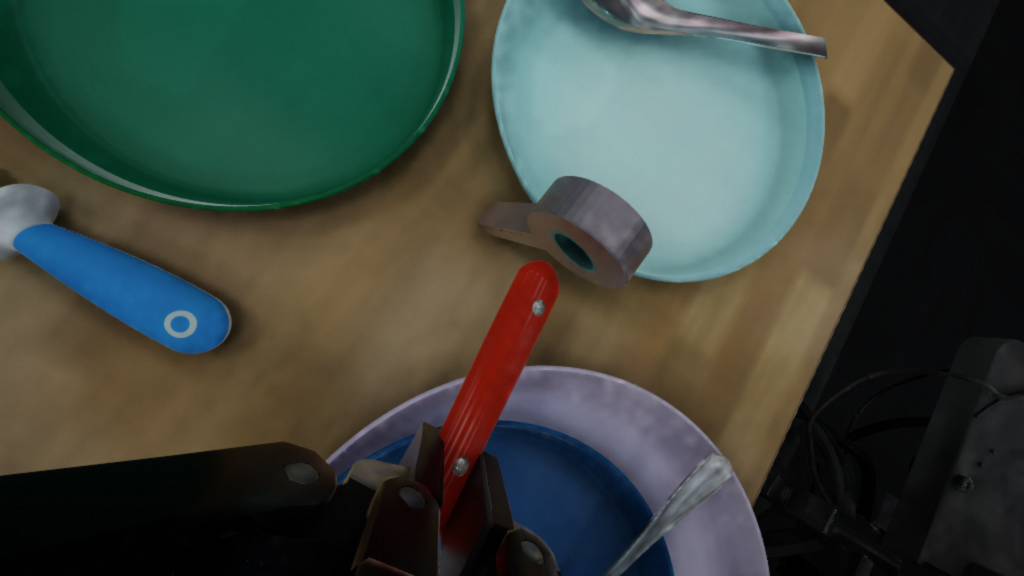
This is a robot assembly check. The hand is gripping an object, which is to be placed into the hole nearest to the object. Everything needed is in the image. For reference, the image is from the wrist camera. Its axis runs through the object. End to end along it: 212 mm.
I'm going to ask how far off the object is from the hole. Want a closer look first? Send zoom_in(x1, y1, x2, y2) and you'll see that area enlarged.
zoom_in(390, 150, 650, 410)
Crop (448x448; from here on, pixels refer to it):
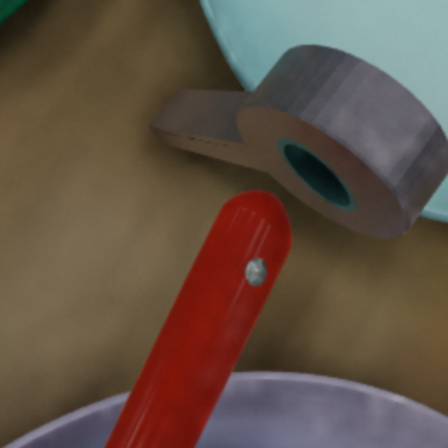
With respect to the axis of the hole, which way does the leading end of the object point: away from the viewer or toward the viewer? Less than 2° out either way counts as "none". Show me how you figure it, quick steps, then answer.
If it were straight, the object would be seen about 74° from end-on
It's seen about 68° from end-on
Its rear end leans 74 - 68 = 6° toward the viewer, so its leading end points away from the viewer
Answer: away
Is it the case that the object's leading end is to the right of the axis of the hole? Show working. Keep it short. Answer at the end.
Leading end at (273, 195), hole at (317, 176)
Gap along the axis ≈ 7.9 mm
Pushed straight in, it lands at (296, 164)
Its miss has a component of 22.9 px to the left
Scale that way ≈ 5.07 px/mm
Offset = 22.9 / 5.07 = 4.5 mm
Answer: no
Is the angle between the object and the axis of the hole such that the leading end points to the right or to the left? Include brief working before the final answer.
Leading end at (273, 195)
50 mm back along its center line: (153, 431)
If it were straight, that would be at (113, 403)
The difference has a component of 47.8 px to the right
At about 5.57 px/mm, that's 47.8 / 5.57 = 8.6 mm
Its rear end leans asin(8.6 / 50) = 10° that way, so its leading end points to the left
Answer: left
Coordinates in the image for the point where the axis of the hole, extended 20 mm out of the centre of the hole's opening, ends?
(256, 256)
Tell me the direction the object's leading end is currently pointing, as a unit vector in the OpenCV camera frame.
[0.45, -0.85, 0.28]
